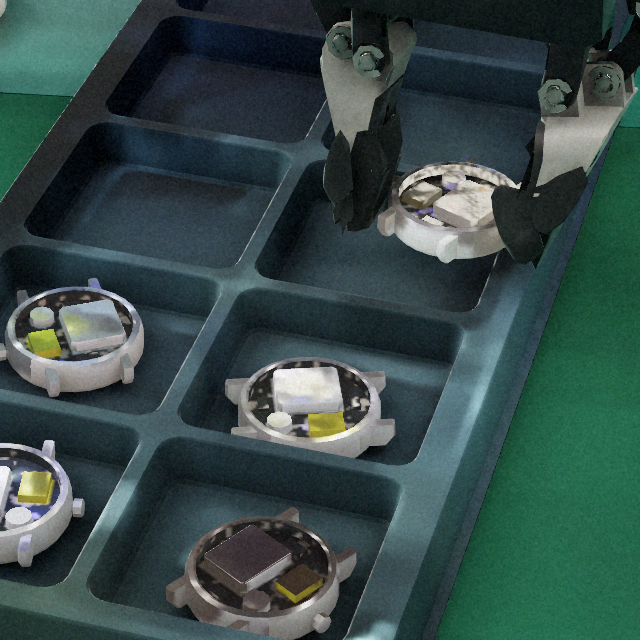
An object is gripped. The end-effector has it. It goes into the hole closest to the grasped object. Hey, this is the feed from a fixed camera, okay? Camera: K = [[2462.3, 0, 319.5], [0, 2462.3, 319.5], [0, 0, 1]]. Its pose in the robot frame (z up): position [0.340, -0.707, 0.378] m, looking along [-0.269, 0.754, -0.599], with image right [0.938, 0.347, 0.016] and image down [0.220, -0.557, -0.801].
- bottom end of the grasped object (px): (454, 225)
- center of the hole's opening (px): (389, 232)
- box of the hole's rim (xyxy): [250, 157, 522, 315]
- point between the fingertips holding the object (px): (449, 244)
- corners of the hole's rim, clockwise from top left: (312, 157), (522, 193), (473, 315), (250, 274)
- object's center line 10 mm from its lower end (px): (456, 194)
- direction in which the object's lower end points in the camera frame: [-0.02, 0.81, 0.59]
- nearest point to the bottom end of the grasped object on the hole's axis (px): (390, 206)
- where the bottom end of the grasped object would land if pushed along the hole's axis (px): (453, 251)
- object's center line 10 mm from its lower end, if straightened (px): (456, 195)
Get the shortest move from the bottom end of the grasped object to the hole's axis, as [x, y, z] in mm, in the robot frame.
[-19.5, 2.0, 0.0]
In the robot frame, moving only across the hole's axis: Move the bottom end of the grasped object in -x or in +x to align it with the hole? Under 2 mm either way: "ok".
-x
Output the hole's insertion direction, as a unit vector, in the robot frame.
[0.00, 0.00, -1.00]
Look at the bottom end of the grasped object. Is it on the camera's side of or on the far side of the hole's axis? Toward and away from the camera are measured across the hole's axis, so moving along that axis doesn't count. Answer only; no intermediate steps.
camera's side
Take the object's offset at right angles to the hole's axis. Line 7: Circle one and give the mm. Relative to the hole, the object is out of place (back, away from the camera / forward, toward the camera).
Forward, toward the camera, 7.6 mm
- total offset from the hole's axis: 19.6 mm
